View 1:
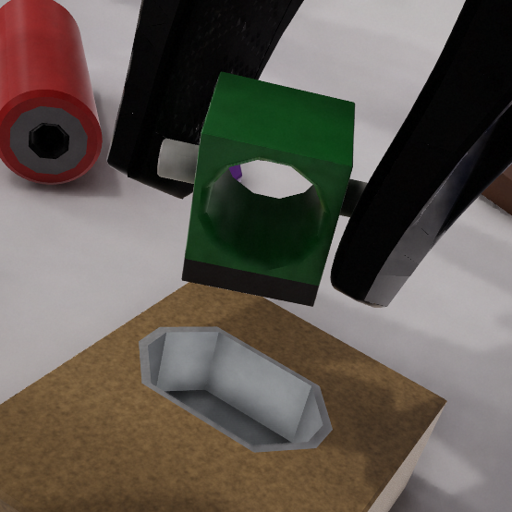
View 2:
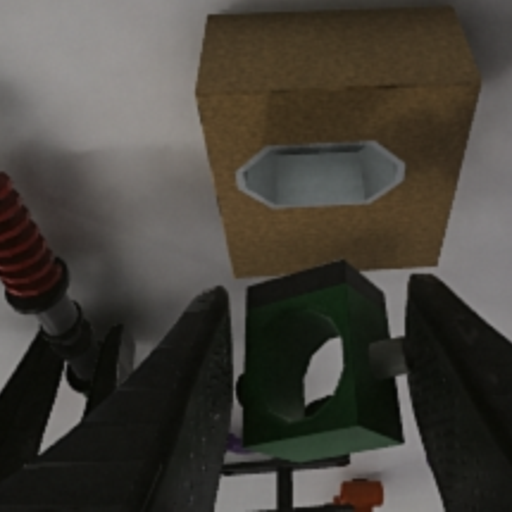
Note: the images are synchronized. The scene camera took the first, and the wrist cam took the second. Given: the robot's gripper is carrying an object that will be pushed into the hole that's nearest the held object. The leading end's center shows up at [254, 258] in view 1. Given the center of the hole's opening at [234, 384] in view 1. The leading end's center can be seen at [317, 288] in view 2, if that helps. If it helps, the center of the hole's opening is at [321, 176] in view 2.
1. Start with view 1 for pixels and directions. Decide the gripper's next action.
Swing the object's tail end 5.0° farther from the camera, pivoting on its leading end. Shift the object 2 mm right and 1 mm closer to the camera. Then guide it straight in.
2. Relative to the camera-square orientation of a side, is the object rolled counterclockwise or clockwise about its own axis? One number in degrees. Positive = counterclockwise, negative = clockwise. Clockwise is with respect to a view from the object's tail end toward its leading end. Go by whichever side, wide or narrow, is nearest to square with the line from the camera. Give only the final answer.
0.9
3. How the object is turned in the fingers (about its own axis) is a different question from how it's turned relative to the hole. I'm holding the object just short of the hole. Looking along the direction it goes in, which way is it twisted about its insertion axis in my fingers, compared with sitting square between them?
Counterclockwise
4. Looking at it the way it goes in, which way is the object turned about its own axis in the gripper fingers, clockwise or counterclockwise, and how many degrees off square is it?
27.9° counterclockwise
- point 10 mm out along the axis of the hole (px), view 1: [244, 345]
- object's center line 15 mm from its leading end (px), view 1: [269, 185]
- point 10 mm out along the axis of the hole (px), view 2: [323, 211]
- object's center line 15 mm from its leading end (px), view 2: [321, 368]
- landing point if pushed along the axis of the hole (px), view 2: [311, 177]
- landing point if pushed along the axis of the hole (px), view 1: [223, 379]
